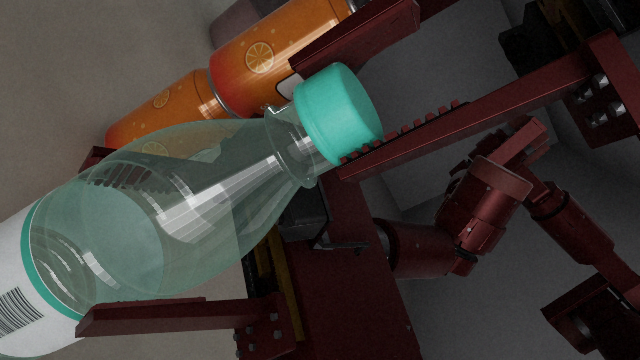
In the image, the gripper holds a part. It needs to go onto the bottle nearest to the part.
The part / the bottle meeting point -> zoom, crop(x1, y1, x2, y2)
crop(230, 60, 420, 250)
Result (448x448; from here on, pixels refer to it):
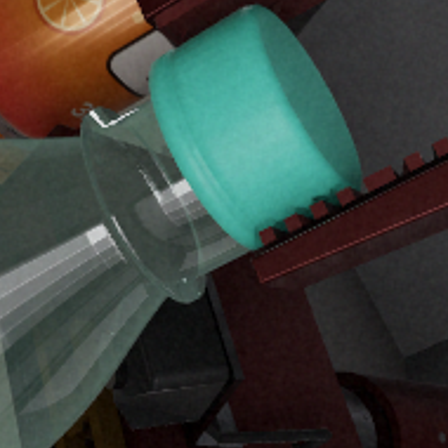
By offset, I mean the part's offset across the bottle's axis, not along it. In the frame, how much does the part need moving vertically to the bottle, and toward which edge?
1.8 mm, toward the bottom edge
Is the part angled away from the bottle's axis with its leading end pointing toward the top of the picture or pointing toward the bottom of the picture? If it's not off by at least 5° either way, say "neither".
neither
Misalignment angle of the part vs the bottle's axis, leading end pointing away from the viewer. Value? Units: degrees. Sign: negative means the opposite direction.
5
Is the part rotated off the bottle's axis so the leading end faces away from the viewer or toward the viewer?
away
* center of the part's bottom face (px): (215, 154)
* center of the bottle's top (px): (152, 201)
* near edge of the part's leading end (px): (181, 172)
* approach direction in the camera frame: [-0.86, 0.43, 0.29]
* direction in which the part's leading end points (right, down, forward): [-0.82, 0.43, 0.38]
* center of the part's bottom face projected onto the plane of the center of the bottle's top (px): (147, 191)
